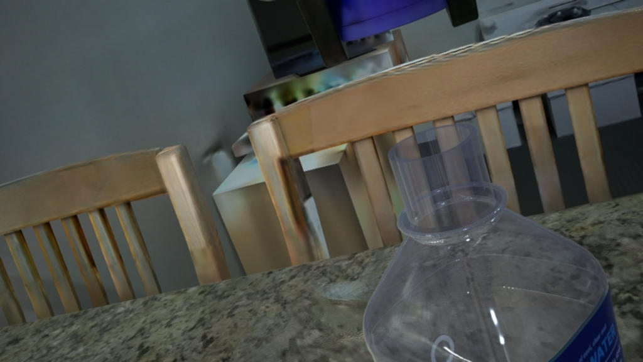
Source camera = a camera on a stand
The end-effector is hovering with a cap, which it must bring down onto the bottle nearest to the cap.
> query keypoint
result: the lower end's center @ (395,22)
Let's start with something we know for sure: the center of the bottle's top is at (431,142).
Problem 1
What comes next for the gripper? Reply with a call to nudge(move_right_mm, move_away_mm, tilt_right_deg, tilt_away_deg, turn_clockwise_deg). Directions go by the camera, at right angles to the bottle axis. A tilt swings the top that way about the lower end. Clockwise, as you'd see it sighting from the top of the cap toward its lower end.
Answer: nudge(0.0, -9.4, 0, -2, 0)
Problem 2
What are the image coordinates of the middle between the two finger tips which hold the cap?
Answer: (396,23)
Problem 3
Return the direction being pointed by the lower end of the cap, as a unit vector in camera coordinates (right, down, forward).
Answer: [0.32, 0.90, 0.28]
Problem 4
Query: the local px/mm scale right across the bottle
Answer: 3.7
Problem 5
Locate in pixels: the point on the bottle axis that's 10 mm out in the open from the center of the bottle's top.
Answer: (421,108)
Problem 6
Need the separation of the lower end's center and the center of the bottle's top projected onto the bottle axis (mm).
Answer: 33.0 mm
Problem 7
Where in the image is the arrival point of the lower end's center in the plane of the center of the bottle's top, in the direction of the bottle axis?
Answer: (428,132)
